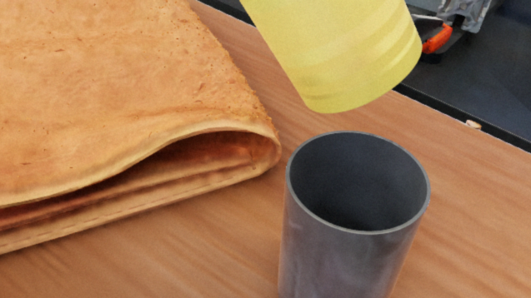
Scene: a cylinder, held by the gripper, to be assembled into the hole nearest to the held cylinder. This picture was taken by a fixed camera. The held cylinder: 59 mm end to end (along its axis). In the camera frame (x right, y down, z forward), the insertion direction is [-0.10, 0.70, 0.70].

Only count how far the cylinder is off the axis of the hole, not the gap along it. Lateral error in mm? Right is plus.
-5 mm

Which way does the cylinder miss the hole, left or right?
left

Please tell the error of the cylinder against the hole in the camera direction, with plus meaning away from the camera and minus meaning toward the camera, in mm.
-8 mm

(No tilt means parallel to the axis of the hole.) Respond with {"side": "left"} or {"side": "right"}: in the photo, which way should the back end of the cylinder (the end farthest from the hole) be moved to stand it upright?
{"side": "right"}

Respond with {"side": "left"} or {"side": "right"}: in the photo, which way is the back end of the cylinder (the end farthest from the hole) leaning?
{"side": "left"}

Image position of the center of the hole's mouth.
(358, 176)

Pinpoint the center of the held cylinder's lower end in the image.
(360, 70)

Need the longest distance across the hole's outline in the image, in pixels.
139 px

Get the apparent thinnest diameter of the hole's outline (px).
95 px

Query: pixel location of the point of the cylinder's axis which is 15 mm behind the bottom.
(331, 14)

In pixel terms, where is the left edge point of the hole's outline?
(291, 162)

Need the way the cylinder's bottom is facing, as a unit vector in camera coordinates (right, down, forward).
[0.47, 0.67, 0.57]

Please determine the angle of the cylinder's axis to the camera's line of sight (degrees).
63 degrees

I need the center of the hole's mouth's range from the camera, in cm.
14.7 cm

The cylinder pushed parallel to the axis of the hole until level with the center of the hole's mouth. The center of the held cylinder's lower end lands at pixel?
(337, 192)
